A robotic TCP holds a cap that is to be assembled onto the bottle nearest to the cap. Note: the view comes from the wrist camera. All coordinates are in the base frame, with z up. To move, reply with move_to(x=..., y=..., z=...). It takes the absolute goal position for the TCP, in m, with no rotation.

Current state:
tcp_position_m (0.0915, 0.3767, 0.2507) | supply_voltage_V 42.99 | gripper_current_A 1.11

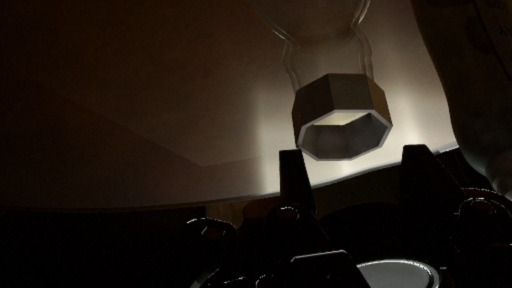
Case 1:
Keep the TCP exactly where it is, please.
move_to(x=0.0915, y=0.3767, z=0.2507)
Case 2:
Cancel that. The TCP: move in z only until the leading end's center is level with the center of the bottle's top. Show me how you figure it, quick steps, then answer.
Now at (0.0915, 0.3767, 0.2507)
Move by (0.0000, 0.0000, -0.0298)
x: 0.0915 + 0.0000 = 0.0915
y: 0.3767 + 0.0000 = 0.3767
z: 0.2507 - 0.0298 = 0.2209
Answer: move_to(x=0.0915, y=0.3767, z=0.2209)
